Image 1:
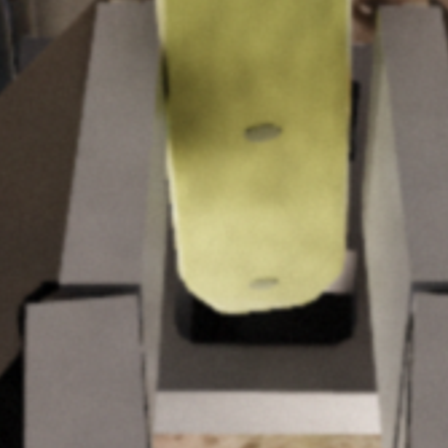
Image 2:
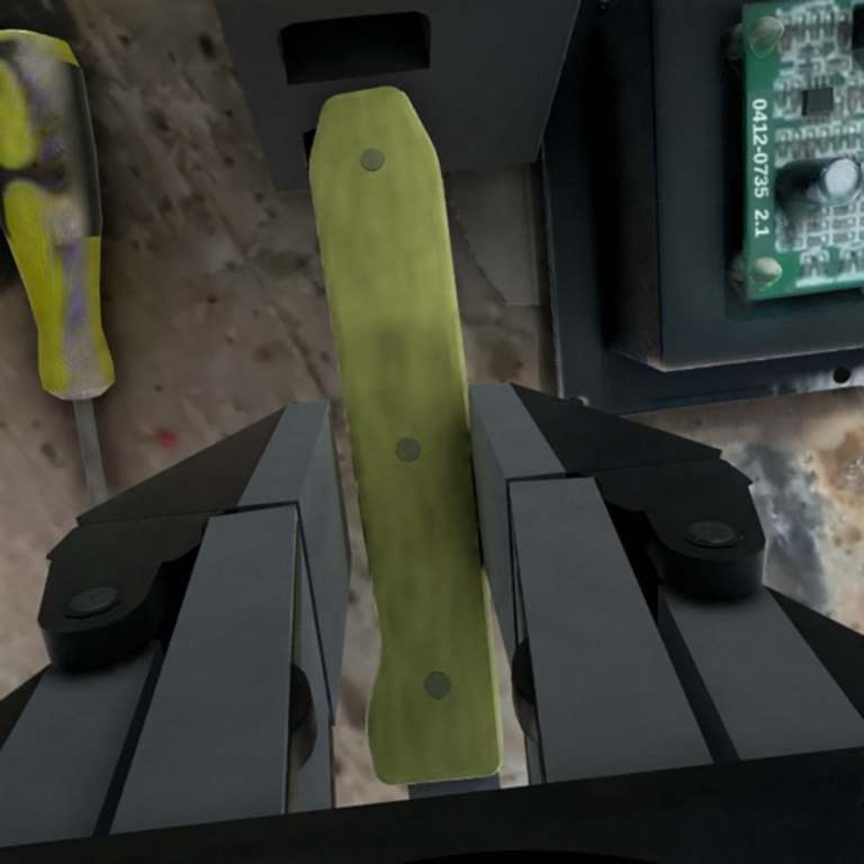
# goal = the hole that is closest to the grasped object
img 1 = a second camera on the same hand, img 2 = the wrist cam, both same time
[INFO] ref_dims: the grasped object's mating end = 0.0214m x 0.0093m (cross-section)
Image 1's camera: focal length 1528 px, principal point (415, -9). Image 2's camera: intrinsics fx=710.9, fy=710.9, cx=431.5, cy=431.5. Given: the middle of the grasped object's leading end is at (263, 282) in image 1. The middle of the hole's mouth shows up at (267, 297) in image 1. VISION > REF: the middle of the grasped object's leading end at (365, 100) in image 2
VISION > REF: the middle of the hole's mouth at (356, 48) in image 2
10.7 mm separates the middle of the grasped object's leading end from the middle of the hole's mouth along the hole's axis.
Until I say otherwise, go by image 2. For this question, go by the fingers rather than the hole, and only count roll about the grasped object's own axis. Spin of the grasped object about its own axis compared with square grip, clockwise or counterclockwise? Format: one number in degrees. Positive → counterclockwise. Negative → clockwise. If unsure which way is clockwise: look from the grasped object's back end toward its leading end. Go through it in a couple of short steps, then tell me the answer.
Across its leading end, its midline runs from (325, 107) to (404, 93)
Square in the fingers, that would run from (324, 105) to (405, 95)
So it's rolled about 6° counterclockwise
=> 6
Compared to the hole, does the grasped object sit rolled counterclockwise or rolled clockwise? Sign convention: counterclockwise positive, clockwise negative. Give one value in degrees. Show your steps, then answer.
Across its leading end, its midline runs from (325, 107) to (404, 93)
Matched to the hole, that would run from (324, 104) to (405, 96)
So it's rolled about 8° counterclockwise
=> 8
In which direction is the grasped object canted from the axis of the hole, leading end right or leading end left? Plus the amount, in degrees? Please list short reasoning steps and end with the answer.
Leading end at (365, 100)
50 mm back along its center line: (402, 390)
If it were straight, that would be at (406, 380)
The difference has a component of 5.7 px left
At about 6.39 px/mm, that's 5.7 / 6.39 = 0.9 mm
Its back end leans asin(0.9 / 50) = 1° that way, so its leading end points right
=> Right, 1 deg
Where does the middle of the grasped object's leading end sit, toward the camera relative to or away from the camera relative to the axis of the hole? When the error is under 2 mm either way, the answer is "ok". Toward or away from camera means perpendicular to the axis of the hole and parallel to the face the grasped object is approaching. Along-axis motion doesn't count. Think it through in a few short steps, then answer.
Leading end at (365, 100), hole at (356, 48)
Gap along the axis ≈ 10.7 mm
Pushed straight in, it lands at (357, 47)
Its miss has a component of 0.7 px toward the camera
Scale that way ≈ 4.46 px/mm
Offset = 0.7 / 4.46 = 0.2 mm
=> ok
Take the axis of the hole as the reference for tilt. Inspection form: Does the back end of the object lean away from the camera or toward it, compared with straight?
The back end leans 7° away from the camera.
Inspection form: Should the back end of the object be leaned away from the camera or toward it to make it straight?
The back end should be leaned 7° toward the camera.
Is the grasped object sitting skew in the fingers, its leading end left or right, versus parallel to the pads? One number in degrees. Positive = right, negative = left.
-2
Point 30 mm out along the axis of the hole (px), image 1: (262, 248)
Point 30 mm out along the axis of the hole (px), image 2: (378, 202)
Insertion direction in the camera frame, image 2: [-0.15, -0.96, 0.23]
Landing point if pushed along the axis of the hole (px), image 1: (265, 298)
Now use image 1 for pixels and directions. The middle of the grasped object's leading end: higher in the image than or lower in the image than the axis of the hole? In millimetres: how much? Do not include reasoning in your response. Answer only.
Lower, 0.2 mm
